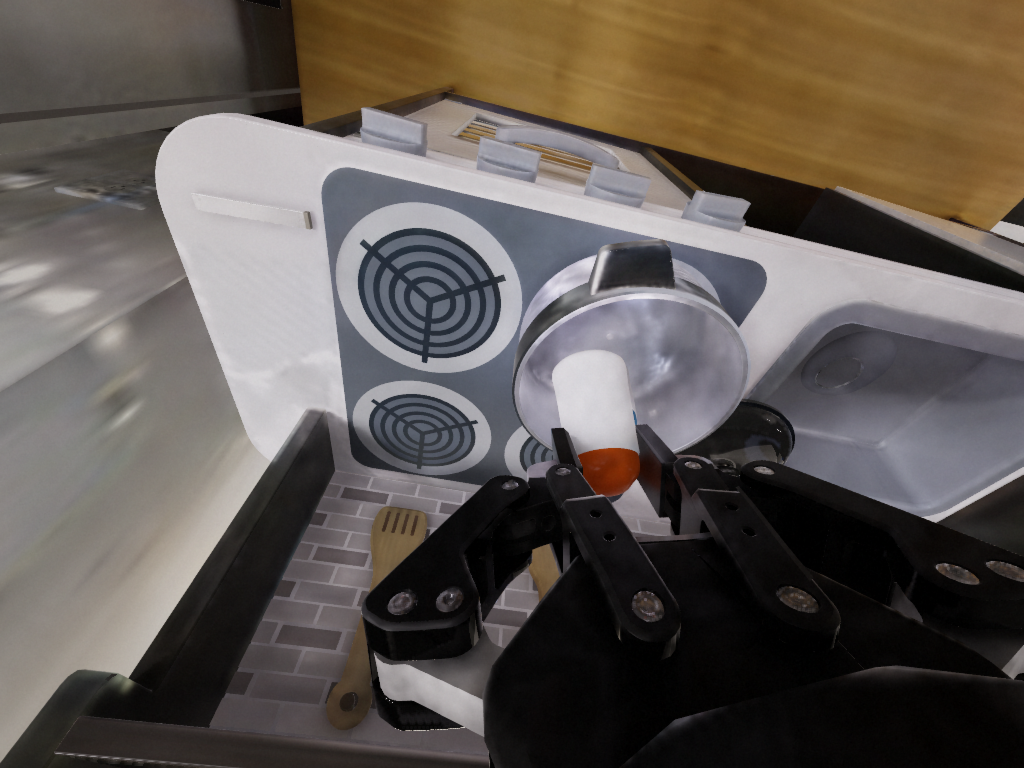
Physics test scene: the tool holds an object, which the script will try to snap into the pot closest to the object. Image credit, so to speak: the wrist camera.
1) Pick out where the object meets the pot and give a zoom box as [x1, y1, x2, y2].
[330, 110, 890, 670]
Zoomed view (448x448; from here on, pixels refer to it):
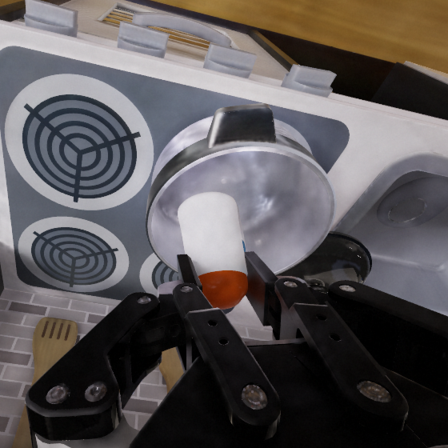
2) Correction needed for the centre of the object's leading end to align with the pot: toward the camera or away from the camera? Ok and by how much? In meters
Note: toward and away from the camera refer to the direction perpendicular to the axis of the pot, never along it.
Away, 0.0333 m
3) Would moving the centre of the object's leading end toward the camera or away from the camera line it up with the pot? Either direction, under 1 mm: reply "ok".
Away
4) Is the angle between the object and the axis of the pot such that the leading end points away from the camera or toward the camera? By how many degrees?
Toward, 20°
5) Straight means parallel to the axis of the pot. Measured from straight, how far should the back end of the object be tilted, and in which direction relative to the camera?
20°, toward the camera
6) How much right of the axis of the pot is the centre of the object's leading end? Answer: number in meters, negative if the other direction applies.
-0.0154
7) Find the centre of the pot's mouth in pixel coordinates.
(236, 228)
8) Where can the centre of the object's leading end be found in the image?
(206, 206)
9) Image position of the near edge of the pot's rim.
(222, 154)
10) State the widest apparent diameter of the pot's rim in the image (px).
180 px
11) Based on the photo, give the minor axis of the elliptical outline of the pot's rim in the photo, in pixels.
128 px
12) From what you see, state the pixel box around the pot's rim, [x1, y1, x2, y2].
[151, 151, 330, 282]
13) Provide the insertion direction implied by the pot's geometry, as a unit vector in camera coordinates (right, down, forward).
[0.05, -0.65, 0.76]
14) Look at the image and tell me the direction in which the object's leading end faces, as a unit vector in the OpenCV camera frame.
[-0.04, -0.86, 0.51]
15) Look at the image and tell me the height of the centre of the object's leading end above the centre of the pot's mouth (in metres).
0.0111 m
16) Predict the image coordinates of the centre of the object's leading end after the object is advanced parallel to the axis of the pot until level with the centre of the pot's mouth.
(204, 195)
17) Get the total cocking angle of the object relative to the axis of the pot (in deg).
20°
